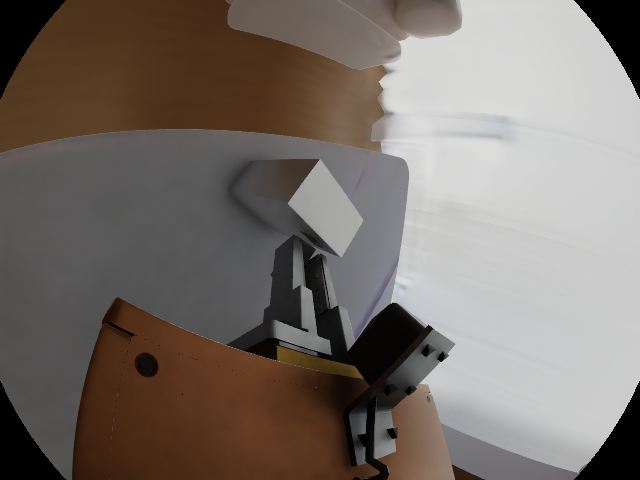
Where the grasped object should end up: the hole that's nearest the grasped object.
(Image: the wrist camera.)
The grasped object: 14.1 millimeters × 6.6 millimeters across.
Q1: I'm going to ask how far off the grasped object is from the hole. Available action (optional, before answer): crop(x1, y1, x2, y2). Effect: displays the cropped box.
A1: crop(260, 190, 360, 290)
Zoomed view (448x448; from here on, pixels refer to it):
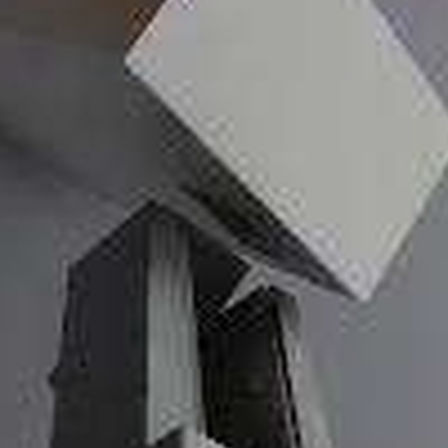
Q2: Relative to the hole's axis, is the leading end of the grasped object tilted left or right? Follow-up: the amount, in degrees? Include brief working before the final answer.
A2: Leading end at [212, 237]
10 mm back along its center line: [170, 299]
If it were straight, that would be at [172, 300]
The difference has a component of 1.9 px left
At about 7.52 px/mm, that's 1.9 / 7.52 = 0.3 mm
Its back end leans asin(0.3 / 10) = 2° that way, so its leading end points right
=> right, 2°
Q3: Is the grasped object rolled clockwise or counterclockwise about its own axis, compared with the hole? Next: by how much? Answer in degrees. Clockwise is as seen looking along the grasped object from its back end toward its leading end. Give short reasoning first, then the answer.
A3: Across its leading end, its midline runs from [175, 211] to [247, 262]
Matched to the hole, that would run from [179, 214] to [242, 259]
So it's rolled about 9° counterclockwise
=> counterclockwise, 9°
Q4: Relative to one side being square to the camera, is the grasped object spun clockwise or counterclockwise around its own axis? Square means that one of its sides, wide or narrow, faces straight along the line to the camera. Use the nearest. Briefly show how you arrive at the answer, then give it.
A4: Across its leading end, its midline runs from [175, 211] to [247, 262]
Square to the camera, that would run from [168, 208] to [255, 267]
So it's rolled about 33° clockwise
=> clockwise
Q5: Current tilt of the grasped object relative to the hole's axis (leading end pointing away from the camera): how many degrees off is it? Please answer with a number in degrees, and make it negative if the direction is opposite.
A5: -9
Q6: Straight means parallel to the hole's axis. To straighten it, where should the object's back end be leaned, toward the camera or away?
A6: It should be leaned toward the camera.
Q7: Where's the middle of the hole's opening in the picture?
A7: [236, 224]
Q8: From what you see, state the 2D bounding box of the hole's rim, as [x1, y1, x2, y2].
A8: [178, 183, 285, 260]
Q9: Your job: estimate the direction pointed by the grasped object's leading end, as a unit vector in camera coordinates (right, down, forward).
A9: [0.56, -0.83, 0.06]
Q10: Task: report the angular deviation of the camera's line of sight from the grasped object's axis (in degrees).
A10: 89°
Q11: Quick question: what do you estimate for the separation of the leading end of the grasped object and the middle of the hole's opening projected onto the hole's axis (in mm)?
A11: 3.7 mm
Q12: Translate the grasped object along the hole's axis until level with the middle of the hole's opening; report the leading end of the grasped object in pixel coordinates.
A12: [226, 215]
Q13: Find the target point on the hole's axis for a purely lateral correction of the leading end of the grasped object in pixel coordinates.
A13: [222, 246]
